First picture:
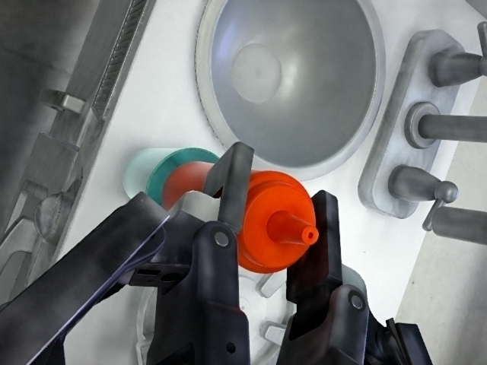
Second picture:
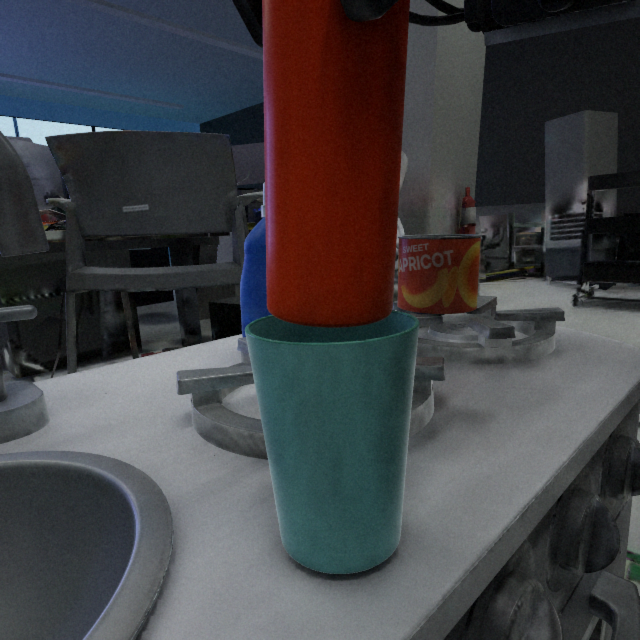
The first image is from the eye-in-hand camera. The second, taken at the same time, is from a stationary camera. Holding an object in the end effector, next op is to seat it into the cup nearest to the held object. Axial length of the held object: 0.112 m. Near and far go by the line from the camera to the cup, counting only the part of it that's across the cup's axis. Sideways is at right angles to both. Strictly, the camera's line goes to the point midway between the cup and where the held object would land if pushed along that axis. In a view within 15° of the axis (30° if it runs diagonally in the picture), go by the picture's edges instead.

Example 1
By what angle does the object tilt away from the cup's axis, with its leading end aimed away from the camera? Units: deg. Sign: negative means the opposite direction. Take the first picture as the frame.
7

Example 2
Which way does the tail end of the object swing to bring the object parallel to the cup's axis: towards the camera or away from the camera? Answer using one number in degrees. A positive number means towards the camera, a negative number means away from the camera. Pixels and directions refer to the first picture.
-7

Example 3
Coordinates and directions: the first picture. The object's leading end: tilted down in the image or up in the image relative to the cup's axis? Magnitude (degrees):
1° down

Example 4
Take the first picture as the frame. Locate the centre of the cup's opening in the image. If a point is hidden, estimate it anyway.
(191, 195)

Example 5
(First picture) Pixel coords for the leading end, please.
(195, 195)

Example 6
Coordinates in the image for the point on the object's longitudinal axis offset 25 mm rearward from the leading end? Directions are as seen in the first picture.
(211, 201)

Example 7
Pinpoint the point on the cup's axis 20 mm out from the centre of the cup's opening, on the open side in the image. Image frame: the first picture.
(207, 202)

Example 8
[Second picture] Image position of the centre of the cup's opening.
(331, 322)

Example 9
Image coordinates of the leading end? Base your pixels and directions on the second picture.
(329, 309)

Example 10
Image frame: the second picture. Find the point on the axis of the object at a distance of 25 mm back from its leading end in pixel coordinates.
(331, 218)

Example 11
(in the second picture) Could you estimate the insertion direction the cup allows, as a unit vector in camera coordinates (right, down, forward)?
[0.05, 0.98, 0.20]

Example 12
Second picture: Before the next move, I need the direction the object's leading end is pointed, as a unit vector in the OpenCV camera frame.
[-0.01, 0.95, 0.30]

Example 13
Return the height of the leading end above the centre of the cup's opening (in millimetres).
4

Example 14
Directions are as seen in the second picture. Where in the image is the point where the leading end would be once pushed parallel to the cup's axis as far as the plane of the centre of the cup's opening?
(330, 322)

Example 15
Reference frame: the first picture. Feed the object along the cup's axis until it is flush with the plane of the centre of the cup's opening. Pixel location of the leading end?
(192, 194)
